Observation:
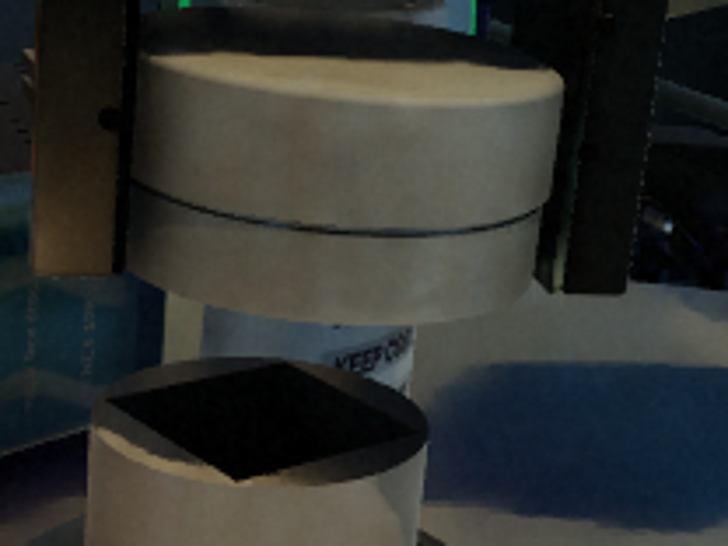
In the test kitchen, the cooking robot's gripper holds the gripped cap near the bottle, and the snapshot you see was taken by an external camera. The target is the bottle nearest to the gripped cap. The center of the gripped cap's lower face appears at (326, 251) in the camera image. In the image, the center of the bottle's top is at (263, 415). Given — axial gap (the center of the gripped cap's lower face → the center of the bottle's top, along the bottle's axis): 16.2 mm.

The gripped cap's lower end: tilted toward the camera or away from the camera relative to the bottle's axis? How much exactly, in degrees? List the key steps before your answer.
Lower end at (326, 251)
10 mm back along its center line: (335, 145)
If it were straight, that would be at (335, 145)
The difference has a component of 0.5 px toward the camera
At about 2.43 px/mm, that's 0.5 / 2.43 = 0.2 mm
Its back end leans asin(0.2 / 10) = 1° that way, so its lower end points away from the camera
So: 1° away

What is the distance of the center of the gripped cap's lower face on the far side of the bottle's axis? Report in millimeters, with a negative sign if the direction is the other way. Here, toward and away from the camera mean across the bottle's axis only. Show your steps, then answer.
Lower end at (326, 251), bottle at (263, 415)
Gap along the axis ≈ 16.2 mm
Pushed straight on, it lands at (312, 414)
Its miss has a component of 4.1 px away from the camera
Scale that way ≈ 4.11 px/mm
Offset = 4.1 / 4.11 = 1.0 mm
So: 1.0
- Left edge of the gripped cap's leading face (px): (111, 233)
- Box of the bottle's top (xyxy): [89, 356, 428, 488]
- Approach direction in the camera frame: [-0.13, 0.95, 0.29]
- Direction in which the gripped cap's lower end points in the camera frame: [-0.13, 0.94, 0.30]
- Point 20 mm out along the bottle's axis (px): (279, 210)
